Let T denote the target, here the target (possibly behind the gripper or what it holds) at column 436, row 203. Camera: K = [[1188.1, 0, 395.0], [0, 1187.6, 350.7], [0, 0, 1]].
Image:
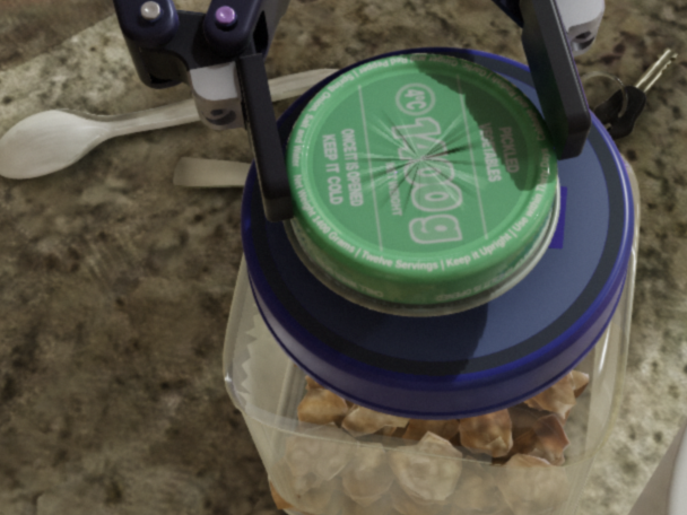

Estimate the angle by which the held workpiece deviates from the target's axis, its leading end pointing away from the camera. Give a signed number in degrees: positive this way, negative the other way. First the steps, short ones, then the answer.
Leading end at [420, 193]
10 mm back along its center line: [420, 172]
If it were straight, that would be at [419, 173]
The difference has a component of 1.2 px farther from the camera
At about 3.3 px/mm, that's 1.2 / 3.3 = 0.4 mm
Its top leans asin(0.4 / 10) = 2° that way, so its leading end points closer to the camera
Answer: -2
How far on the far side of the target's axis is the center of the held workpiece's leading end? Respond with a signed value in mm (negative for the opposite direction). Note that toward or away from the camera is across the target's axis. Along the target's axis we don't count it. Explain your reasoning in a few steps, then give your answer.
Leading end at [420, 193], target at [436, 203]
Gap along the axis ≈ 22.9 mm
Pushed straight on, it lands at [421, 235]
Its miss has a component of 31.8 px closer to the camera
Scale that way ≈ 3.04 px/mm
Offset = 31.8 / 3.04 = 10.5 mm
Answer: -10.5
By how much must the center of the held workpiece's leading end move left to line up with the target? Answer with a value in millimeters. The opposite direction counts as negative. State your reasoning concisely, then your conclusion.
Leading end at [420, 193], target at [436, 203]
Gap along the axis ≈ 22.9 mm
Pushed straight on, it lands at [421, 235]
Its miss has a component of 15.6 px left
Scale that way ≈ 3.49 px/mm
Offset = 15.6 / 3.49 = 4.5 mm
Answer: -4.5
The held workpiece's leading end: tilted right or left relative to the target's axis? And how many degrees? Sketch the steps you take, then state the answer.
Leading end at [420, 193]
10 mm back along its center line: [420, 172]
If it were straight, that would be at [419, 173]
The difference has a component of 0.7 px right
At about 3.85 px/mm, that's 0.7 / 3.85 = 0.2 mm
Its top leans asin(0.2 / 10) = 1° that way, so its leading end points left
Answer: left, 1 degree
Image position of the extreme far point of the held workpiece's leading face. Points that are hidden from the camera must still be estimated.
[419, 81]
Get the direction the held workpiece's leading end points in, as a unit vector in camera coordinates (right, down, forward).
[0.01, 0.43, 0.90]
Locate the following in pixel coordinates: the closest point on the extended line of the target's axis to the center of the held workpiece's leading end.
[436, 160]
